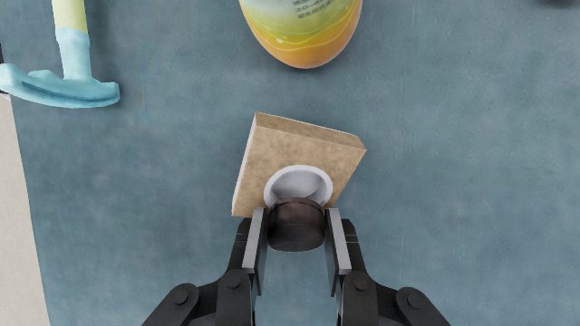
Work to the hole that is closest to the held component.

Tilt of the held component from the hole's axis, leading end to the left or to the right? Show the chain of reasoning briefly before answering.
Leading end at (295, 213)
10 mm back along its center line: (295, 229)
If it were straight, that would be at (298, 227)
The difference has a component of 2.6 px to the left
At about 1.88 px/mm, that's 2.6 / 1.88 = 1.4 mm
Its tail end leans asin(1.4 / 10) = 8° that way, so its leading end points to the right
=> Right
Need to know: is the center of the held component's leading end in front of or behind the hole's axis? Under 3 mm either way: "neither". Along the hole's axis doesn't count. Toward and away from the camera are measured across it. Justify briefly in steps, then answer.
Leading end at (295, 213), hole at (297, 193)
Gap along the axis ≈ 4.9 mm
Pushed straight in, it lands at (294, 206)
Its miss has a component of 12.5 px away from the viewer
Scale that way ≈ 1.22 px/mm
Offset = 12.5 / 1.22 = 10.2 mm
=> Behind
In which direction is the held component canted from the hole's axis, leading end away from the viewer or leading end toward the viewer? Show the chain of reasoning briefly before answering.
If it were straight, the held component would be seen about 50° from end-on
It's seen about 56° from end-on
Its tail end leans 56 - 50 = 6° away from the viewer, so its leading end points toward the viewer
=> Toward
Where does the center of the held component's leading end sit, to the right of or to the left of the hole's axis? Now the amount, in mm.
3.6 mm left
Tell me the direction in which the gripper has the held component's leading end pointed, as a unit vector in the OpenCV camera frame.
[0.00, -0.70, 0.71]
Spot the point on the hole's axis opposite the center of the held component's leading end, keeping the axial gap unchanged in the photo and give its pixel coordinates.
(299, 199)
